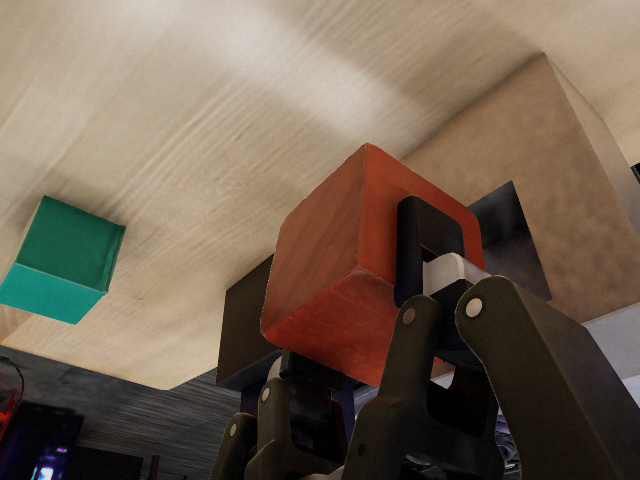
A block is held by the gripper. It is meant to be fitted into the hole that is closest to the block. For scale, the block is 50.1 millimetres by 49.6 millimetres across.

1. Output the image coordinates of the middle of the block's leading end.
(429, 302)
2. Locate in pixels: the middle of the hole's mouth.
(467, 266)
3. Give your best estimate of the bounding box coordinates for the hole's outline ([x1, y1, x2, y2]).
[406, 179, 553, 353]
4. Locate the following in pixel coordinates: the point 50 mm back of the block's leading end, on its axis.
(313, 238)
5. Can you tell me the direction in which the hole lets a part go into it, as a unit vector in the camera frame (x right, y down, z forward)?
[0.76, 0.38, 0.53]
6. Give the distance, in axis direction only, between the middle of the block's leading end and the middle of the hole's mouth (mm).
15.7 mm
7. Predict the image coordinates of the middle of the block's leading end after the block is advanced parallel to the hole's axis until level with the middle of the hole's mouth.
(456, 316)
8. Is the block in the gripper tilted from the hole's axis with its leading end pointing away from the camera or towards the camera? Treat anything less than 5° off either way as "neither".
Towards
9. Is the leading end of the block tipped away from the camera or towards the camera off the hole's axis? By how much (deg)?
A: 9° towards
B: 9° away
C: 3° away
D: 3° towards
A
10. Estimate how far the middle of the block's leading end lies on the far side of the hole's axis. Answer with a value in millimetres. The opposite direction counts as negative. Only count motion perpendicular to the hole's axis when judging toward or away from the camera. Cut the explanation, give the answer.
-7.1
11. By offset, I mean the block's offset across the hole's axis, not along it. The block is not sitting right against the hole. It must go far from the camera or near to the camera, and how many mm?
Far from the camera, by 7.1 mm.
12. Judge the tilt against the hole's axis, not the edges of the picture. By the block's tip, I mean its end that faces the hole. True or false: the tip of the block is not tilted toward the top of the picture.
True
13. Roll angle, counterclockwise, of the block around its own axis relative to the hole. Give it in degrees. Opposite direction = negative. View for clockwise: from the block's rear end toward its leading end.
-1
